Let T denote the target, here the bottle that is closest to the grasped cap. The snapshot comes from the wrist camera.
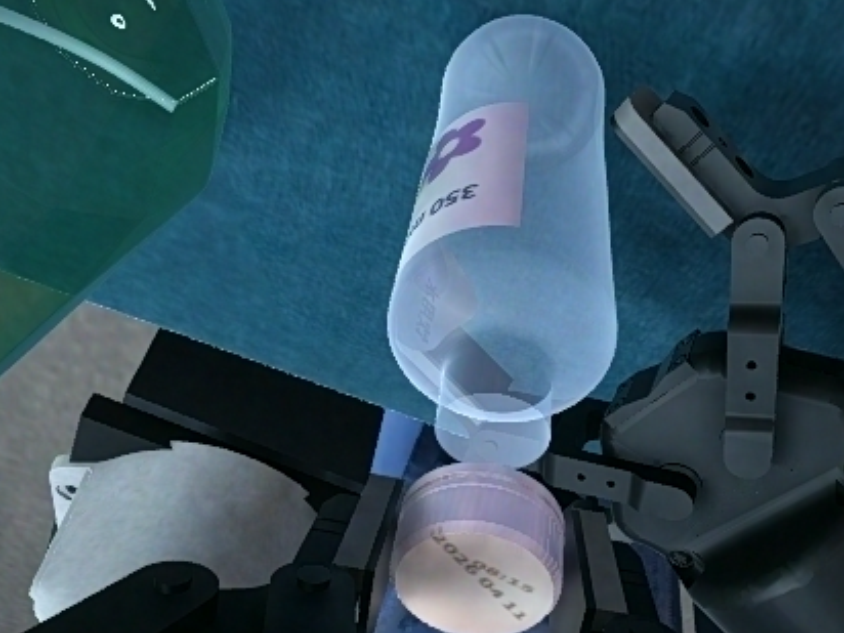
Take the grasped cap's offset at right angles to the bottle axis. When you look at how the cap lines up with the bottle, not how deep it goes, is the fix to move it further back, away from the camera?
No
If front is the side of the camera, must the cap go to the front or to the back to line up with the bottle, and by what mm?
To the front, 1.7 mm.
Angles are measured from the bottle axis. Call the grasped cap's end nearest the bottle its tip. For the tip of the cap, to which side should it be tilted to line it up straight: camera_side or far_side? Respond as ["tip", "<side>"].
["tip", "camera_side"]
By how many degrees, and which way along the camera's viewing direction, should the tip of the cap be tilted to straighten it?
8.8° toward the camera
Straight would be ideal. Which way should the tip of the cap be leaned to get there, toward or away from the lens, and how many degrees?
Toward the lens, 8.8°
